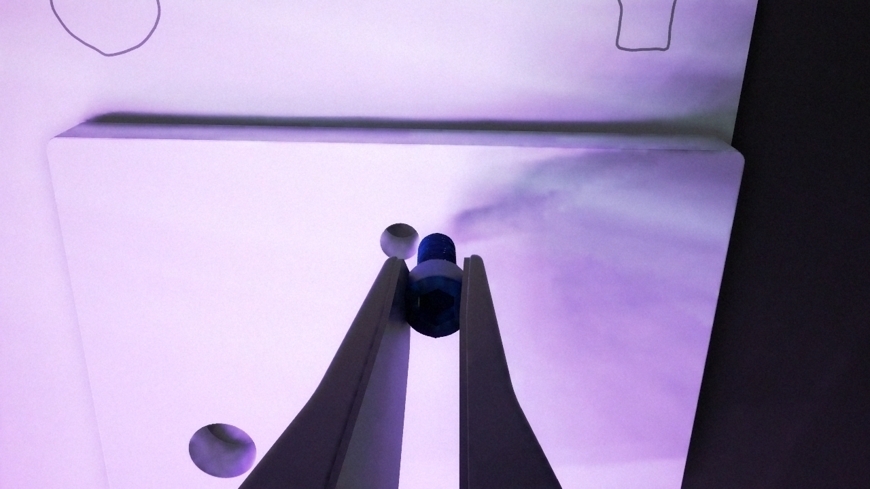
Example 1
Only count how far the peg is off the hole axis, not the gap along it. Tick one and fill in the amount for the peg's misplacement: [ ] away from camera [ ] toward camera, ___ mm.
Toward camera, 2 mm

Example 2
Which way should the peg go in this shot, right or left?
It should go left.

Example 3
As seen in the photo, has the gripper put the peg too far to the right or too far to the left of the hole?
It has put it too far to the right.
